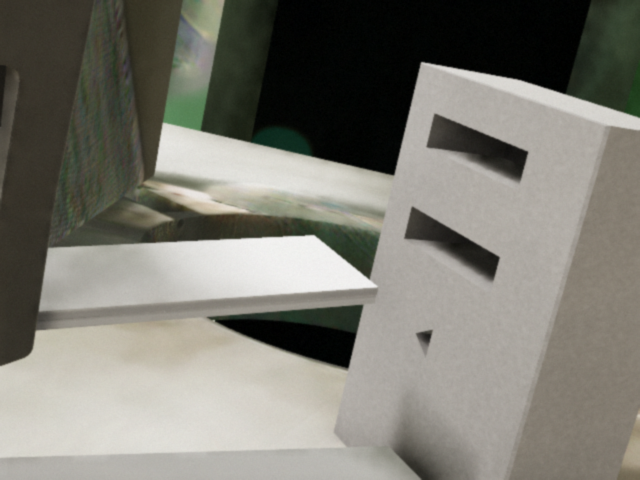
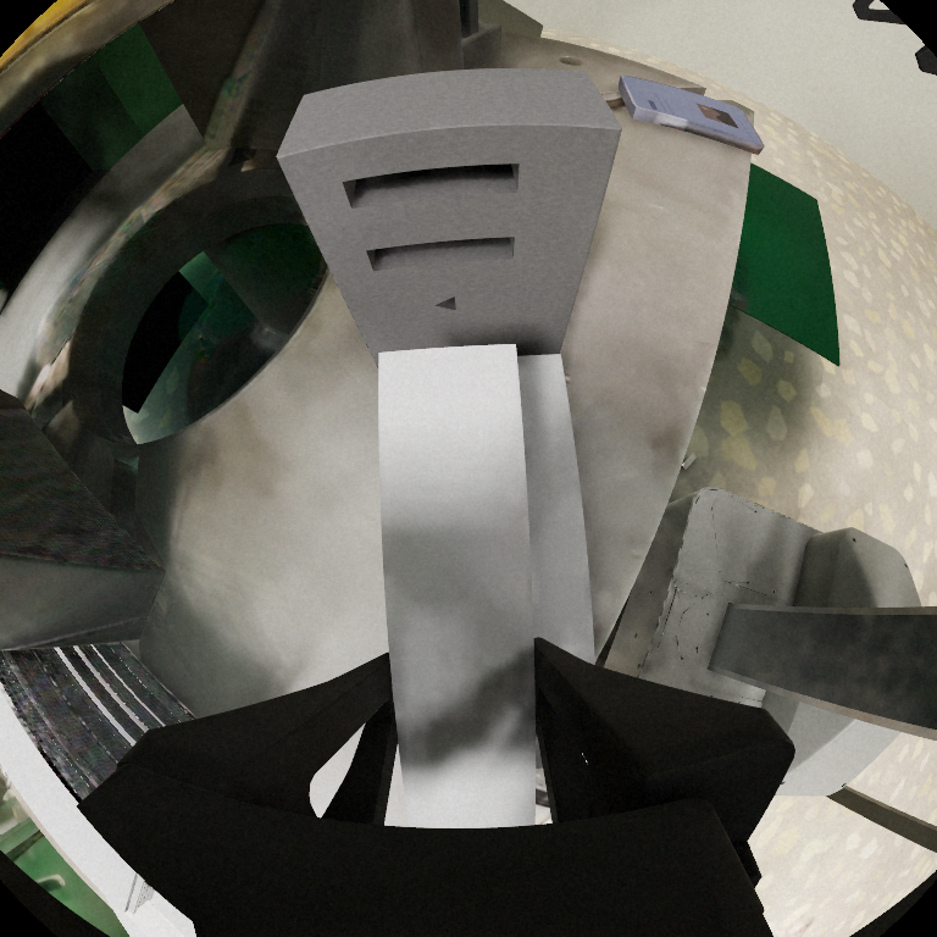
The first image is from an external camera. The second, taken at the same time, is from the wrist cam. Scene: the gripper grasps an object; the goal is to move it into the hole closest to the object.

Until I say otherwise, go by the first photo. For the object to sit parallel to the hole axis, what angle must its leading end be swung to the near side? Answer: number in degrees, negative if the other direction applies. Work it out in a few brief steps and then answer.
If it were straight, the object would be seen about 61° from end-on
It's seen about 64° from end-on
Its back end leans 64 - 61 = 3° to the far side, so its leading end points to the near side
So: -3
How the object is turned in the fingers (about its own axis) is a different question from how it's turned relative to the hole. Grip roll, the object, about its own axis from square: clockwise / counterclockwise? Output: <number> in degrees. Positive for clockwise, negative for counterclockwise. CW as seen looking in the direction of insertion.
1
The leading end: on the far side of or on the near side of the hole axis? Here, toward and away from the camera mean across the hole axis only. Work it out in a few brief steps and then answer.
The first photo: leading end at (343, 267), hole at (448, 247)
The second photo: leading end at (447, 350), hole at (441, 252)
Let g be the gap along the axis, d the offset away from the first photo's camera, and s the offset downward in the first photo
s ≈ 6.9 mm
In the first photo it looks 24.8 mm out along the axis: 0.82 g + 0.58 d - 0.01 s = 24.8
In the second photo it looks 0.4 mm across the axis (right is positive): -0.93 d + 0.36 s = 0.4
Solving: g = 28.7 mm, d = 2.2 mm
So: far side
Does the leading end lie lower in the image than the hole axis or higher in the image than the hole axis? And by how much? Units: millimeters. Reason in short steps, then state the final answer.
Leading end at (343, 267), hole at (448, 247)
Gap along the axis ≈ 28.9 mm
Pushed straight in, it lands at (441, 273)
Its miss has a component of 27.0 px toward the bottom of the picture
Scale that way ≈ 3.93 px/mm
Offset = 27.0 / 3.93 = 6.9 mm
So: lower, 6.9 mm
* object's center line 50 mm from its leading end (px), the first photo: (140, 279)
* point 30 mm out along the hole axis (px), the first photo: (345, 238)
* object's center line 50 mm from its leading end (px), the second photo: (455, 543)
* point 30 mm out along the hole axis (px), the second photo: (445, 339)
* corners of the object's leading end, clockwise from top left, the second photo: (378, 352), (516, 344), (514, 349), (382, 358)
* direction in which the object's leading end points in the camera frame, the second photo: [-0.05, -0.99, 0.12]
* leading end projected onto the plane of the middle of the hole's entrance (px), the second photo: (443, 268)
